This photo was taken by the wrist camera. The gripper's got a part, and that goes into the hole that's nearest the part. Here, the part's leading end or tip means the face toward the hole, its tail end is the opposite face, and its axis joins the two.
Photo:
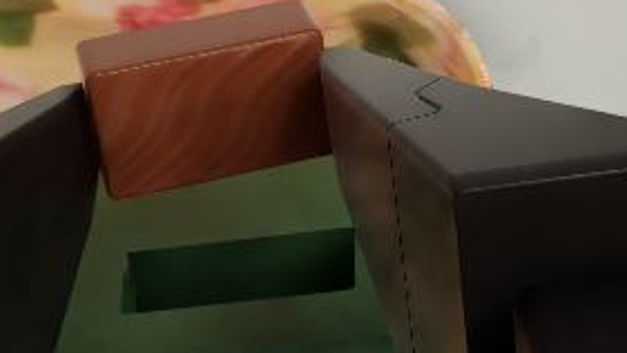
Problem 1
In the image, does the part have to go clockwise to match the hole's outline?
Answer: Yes.

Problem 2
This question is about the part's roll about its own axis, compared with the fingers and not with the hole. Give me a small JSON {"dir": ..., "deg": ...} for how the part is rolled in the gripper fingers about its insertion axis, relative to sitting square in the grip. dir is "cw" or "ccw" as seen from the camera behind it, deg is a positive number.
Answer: {"dir": "ccw", "deg": 11.6}

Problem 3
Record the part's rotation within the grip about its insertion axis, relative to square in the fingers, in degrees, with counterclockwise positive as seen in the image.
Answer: +11.6°

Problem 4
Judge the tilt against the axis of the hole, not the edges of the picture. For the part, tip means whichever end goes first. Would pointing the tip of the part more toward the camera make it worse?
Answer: Yes

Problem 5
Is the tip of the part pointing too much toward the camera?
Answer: Yes

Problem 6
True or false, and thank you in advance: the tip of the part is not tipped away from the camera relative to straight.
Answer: True
